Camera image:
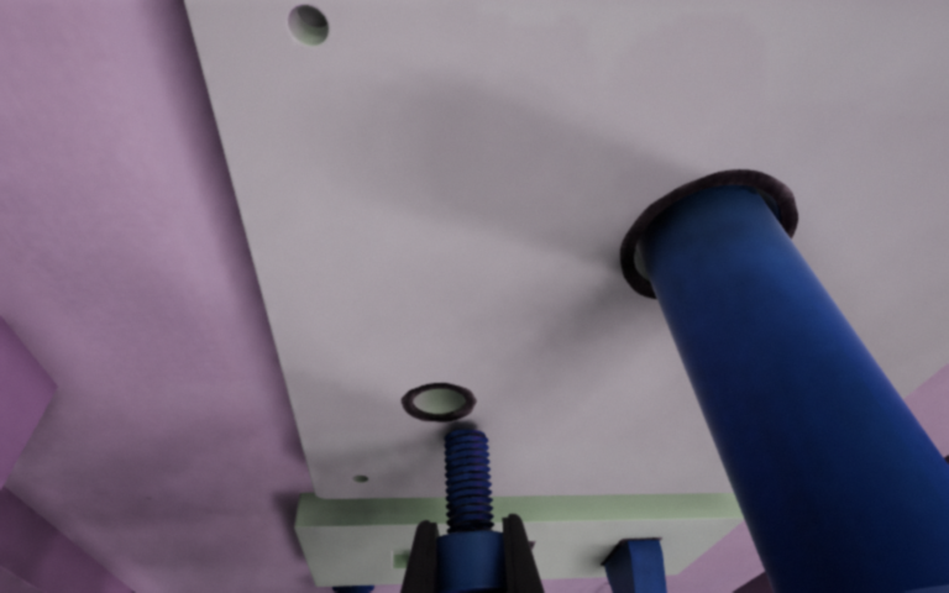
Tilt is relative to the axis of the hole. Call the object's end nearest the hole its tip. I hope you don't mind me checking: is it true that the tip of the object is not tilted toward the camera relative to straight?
No
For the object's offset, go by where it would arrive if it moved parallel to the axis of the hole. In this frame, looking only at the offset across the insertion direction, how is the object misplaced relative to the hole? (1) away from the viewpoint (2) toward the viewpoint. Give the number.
1
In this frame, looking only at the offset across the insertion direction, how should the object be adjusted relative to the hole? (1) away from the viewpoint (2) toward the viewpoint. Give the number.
2
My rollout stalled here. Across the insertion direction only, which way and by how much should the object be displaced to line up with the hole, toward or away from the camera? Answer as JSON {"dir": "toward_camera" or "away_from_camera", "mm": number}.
{"dir": "toward_camera", "mm": 9}
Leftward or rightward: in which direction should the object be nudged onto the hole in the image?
Leftward
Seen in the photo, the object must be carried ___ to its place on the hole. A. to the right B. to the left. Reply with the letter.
B
